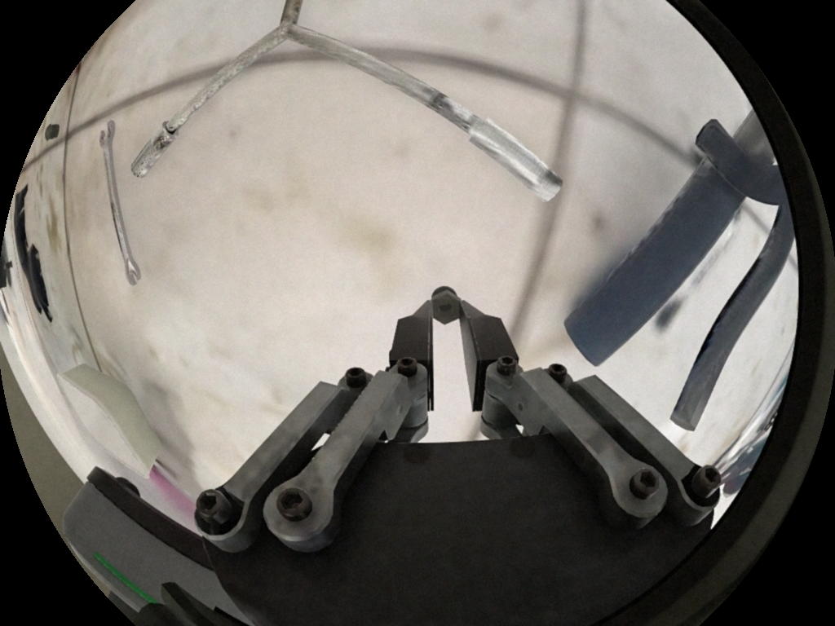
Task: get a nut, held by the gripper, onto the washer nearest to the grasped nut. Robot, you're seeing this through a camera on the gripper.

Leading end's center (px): (445, 304)
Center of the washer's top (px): (444, 300)
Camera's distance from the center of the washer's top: 14.1 cm
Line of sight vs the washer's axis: 21 degrees
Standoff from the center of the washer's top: 2 mm
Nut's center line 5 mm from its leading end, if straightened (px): (445, 308)
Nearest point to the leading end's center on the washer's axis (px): (444, 301)
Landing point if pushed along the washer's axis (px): (445, 303)
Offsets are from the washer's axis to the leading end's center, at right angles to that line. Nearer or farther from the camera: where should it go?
nearer
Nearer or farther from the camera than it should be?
farther
